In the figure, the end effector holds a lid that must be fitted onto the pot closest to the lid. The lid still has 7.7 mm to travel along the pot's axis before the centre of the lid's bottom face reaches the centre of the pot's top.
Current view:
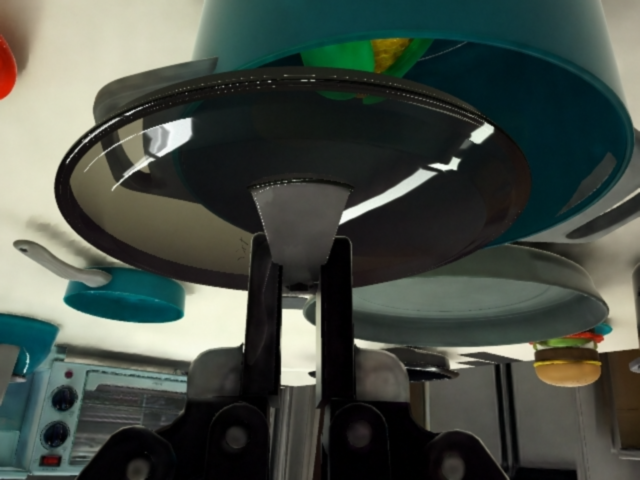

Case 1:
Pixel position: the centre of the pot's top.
[390, 187]
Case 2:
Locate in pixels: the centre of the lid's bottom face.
[297, 208]
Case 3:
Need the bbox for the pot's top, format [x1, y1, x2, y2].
[170, 35, 635, 258]
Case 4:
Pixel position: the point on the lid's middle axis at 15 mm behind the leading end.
[298, 262]
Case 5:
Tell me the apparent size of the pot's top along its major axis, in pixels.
465 px
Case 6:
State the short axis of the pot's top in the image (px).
224 px
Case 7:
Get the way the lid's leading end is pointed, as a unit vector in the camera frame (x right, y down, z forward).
[-0.04, -0.92, 0.39]
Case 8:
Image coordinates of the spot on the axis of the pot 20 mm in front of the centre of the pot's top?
[390, 258]
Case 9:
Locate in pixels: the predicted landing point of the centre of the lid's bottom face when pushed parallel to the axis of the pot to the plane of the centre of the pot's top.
[299, 181]
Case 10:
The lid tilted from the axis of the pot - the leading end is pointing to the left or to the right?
left
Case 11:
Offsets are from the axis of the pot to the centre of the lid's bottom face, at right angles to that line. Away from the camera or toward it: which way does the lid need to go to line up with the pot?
away
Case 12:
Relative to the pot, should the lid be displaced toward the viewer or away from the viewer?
Away from the viewer
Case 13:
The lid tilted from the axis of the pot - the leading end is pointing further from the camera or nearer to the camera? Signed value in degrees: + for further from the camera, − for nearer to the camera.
1
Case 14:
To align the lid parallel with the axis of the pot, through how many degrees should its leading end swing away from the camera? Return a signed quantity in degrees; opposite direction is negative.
-1
